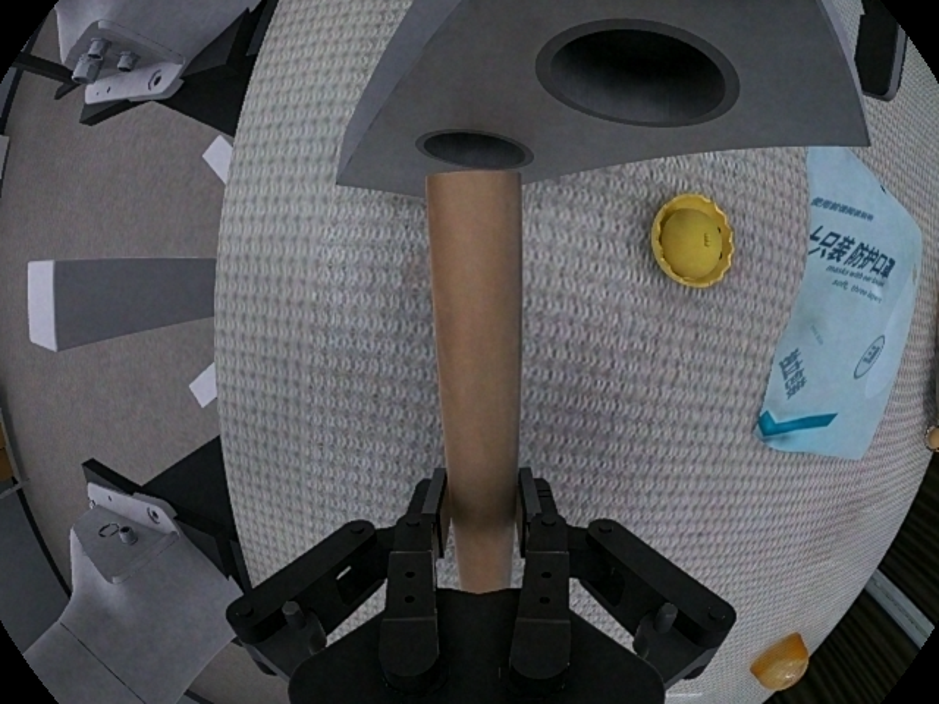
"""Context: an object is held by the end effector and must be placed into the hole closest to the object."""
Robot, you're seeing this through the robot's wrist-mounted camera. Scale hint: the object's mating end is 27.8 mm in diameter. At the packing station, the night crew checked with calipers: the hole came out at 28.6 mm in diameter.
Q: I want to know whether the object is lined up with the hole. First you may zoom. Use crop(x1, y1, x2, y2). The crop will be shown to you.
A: crop(160, 10, 660, 510)
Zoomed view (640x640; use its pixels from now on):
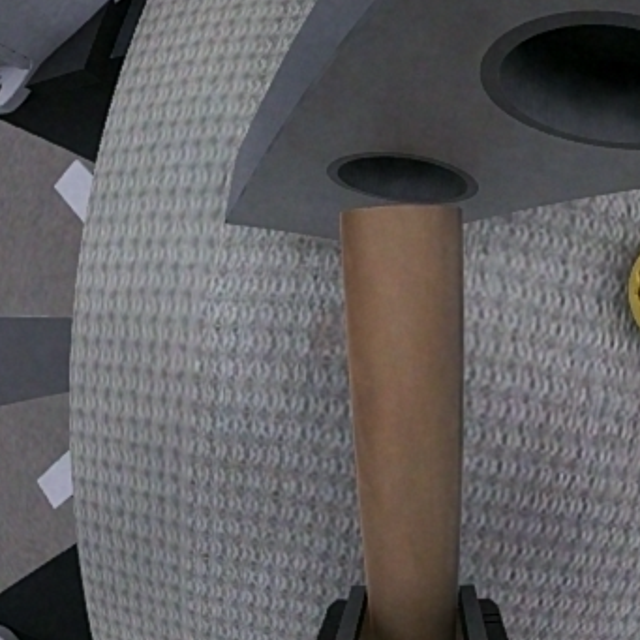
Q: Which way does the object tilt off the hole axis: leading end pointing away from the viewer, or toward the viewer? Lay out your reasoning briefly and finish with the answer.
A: If it were straight, the object would be seen about 74° from end-on
It's seen about 86° from end-on
Its rear end leans 86 - 74 = 12° away from the viewer, so its leading end points toward the viewer
Answer: toward
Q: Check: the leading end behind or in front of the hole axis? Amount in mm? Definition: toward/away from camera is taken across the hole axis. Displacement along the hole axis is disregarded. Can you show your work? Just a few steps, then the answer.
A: Leading end at x=401, y=209, hole at x=402, y=181
Gap along the axis ≈ 5.4 mm
Pushed straight in, it lands at x=404, y=187
Its miss has a component of 6.5 px away from the viewer
Scale that way ≈ 1.38 px/mm
Offset = 6.5 / 1.38 = 4.7 mm
Answer: 4.7 mm behind
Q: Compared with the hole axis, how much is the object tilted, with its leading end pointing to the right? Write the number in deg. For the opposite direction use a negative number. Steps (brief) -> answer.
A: Leading end at x=401, y=209
50 mm back along its center line: x=408, y=415
If it were straight, that would be at x=374, y=425
The difference has a component of 34.2 px to the right
At about 4.17 px/mm, that's 34.2 / 4.17 = 8.2 mm
Its rear end leans asin(8.2 / 50) = 9° that way, so its leading end points to the left
Answer: -9
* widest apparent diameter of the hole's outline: 132 px
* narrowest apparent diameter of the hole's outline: 41 px
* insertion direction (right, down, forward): [0.12, -0.97, -0.20]
